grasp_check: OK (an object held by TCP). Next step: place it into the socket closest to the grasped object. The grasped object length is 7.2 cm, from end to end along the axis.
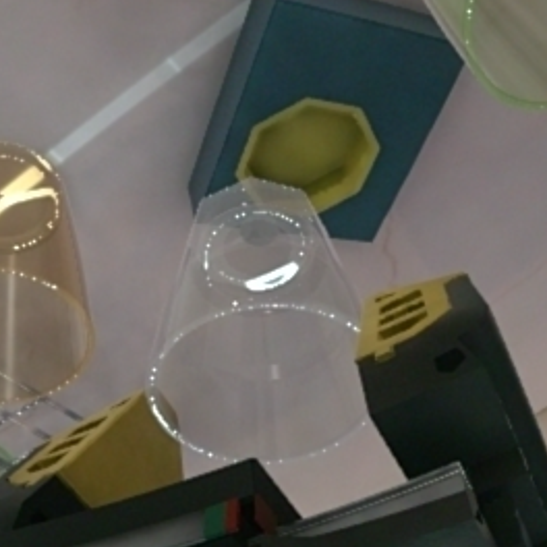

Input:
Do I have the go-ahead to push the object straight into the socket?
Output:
Not yet. Swing the object's back end 6° right and 11° away from the camera, pivoting on its leading end. Shift the object 0.0276 m right and 0.0102 m away from the camera. Then slide it straight in.
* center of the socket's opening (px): (309, 161)
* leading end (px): (256, 236)
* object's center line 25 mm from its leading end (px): (259, 282)
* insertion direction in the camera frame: [-0.18, -0.58, 0.80]
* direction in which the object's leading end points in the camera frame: [-0.02, -0.47, 0.88]
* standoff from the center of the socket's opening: 0.0395 m
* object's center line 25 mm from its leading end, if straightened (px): (272, 289)
